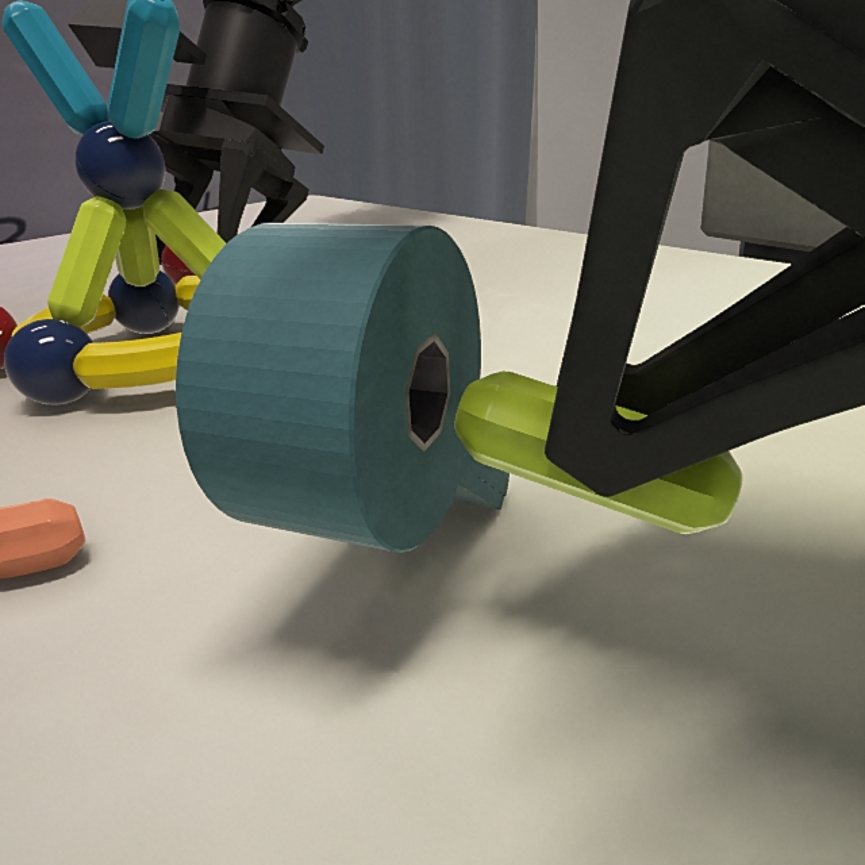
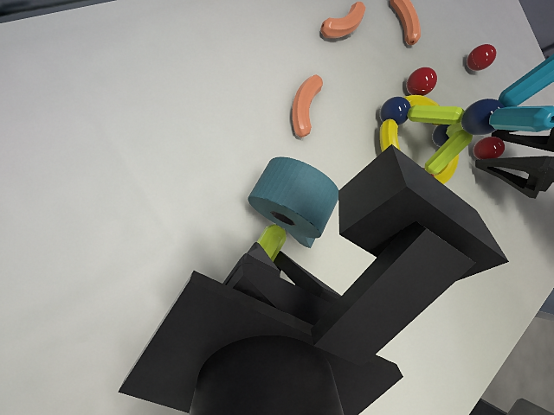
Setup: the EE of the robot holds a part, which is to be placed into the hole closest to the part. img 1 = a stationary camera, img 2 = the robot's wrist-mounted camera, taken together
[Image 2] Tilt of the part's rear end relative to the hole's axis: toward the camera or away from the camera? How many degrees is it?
14 degrees away

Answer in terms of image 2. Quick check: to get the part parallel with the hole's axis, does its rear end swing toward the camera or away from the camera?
toward

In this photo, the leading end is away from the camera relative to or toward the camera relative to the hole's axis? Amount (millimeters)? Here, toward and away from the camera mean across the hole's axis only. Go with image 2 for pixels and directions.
3 mm away

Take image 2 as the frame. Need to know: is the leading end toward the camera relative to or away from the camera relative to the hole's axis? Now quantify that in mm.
3 mm away

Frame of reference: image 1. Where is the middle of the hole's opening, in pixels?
[429, 392]

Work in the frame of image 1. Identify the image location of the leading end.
[463, 406]

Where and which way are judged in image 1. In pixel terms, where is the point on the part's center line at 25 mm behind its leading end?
[581, 446]

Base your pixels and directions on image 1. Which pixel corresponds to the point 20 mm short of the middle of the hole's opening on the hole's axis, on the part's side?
[524, 402]

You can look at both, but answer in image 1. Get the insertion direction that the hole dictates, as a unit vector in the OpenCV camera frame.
[-0.92, -0.12, 0.37]

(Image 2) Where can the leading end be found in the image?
[279, 226]

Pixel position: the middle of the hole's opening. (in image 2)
[283, 218]

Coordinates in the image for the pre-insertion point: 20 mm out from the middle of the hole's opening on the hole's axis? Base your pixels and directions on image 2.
[271, 240]

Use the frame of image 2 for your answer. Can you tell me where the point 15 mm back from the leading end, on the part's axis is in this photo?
[270, 242]

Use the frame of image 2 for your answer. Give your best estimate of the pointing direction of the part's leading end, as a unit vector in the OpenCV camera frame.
[0.51, -0.86, 0.01]

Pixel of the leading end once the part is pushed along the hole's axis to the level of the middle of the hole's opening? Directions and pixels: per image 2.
[283, 220]

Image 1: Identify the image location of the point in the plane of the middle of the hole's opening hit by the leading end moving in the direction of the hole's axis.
[433, 403]

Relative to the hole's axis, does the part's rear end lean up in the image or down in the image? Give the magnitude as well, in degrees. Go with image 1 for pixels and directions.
12 degrees down

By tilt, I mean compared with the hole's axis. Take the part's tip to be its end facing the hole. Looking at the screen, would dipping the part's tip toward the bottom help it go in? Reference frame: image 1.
Yes
